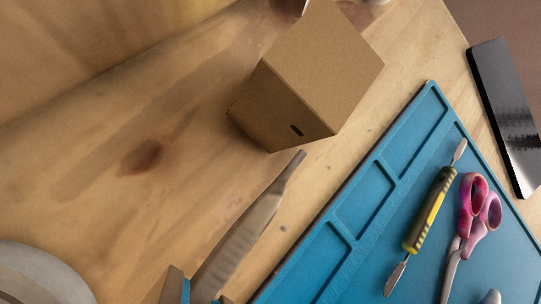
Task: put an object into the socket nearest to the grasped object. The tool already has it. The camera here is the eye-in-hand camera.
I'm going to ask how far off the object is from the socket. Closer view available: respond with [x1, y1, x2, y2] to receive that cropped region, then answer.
[250, 120, 360, 230]
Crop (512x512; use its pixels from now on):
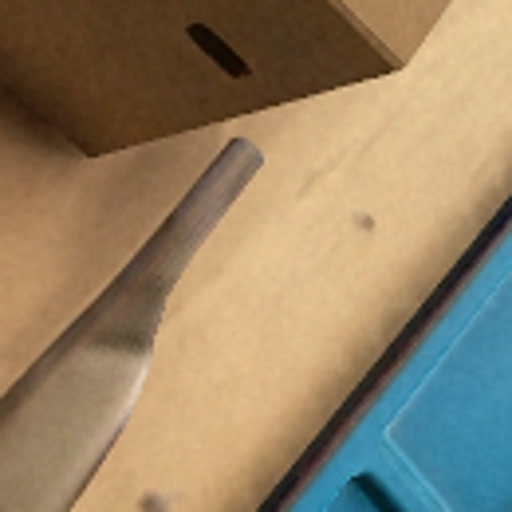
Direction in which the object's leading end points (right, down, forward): [0.60, -0.77, 0.19]
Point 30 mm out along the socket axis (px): (1, 331)
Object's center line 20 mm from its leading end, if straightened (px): (117, 328)
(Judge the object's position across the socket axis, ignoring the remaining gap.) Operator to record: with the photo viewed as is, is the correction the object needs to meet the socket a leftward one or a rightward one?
Leftward
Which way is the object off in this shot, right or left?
It's off to the right.
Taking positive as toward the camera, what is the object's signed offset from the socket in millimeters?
-3 mm
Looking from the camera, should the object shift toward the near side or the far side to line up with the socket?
Near side
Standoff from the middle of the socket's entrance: 4 mm
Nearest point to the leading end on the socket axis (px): (194, 82)
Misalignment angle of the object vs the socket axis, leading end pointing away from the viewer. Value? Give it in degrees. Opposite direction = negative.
-7
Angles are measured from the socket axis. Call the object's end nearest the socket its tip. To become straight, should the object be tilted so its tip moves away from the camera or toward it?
It should be tilted so its tip moves away from the camera.
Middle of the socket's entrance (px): (218, 51)
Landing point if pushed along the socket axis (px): (275, 112)
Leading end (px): (252, 143)
